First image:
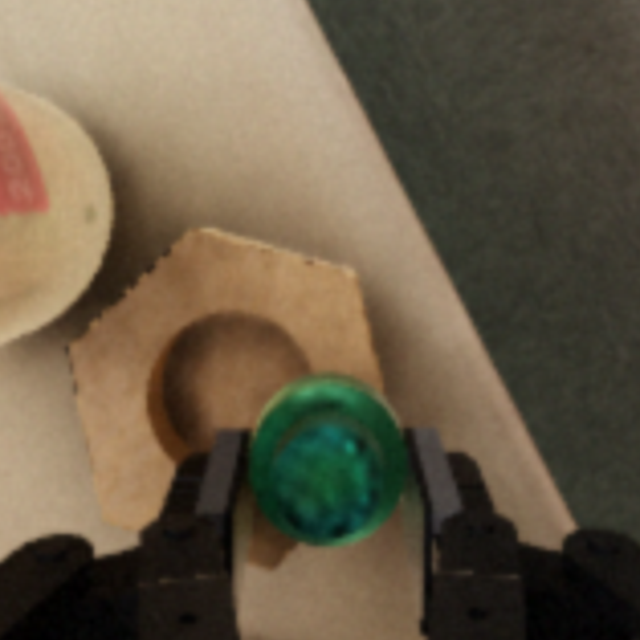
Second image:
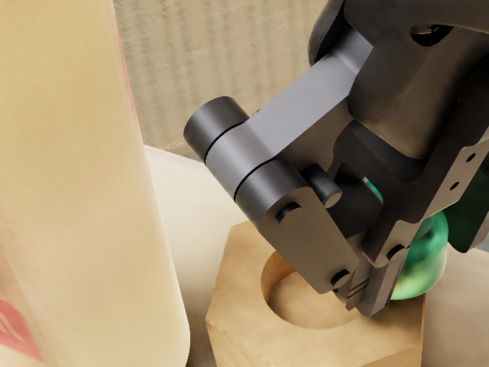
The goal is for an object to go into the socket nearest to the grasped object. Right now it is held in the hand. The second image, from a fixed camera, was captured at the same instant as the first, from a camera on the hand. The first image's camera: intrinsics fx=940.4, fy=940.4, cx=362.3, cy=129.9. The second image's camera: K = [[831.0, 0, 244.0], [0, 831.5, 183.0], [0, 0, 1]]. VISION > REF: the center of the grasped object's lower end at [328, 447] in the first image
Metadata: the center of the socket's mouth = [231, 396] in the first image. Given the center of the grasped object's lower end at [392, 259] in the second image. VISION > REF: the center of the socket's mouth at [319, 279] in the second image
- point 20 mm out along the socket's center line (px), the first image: [219, 414]
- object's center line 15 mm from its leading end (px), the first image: [327, 464]
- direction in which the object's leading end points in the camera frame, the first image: [-0.03, 0.11, 0.99]
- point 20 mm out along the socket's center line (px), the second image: [315, 238]
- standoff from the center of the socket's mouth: 2.8 mm
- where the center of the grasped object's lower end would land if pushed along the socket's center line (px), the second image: [392, 264]
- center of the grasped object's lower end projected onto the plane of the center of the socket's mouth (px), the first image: [328, 444]
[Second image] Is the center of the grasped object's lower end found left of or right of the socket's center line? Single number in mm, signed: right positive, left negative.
22.6
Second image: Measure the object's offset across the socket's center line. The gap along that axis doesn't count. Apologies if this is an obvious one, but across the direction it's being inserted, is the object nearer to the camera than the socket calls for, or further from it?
further
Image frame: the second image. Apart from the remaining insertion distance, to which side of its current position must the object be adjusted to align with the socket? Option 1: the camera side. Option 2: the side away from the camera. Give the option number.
1
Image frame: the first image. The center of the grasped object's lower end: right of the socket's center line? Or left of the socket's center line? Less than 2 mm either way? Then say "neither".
right
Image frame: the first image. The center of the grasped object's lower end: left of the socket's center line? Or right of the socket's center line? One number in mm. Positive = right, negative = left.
20.9
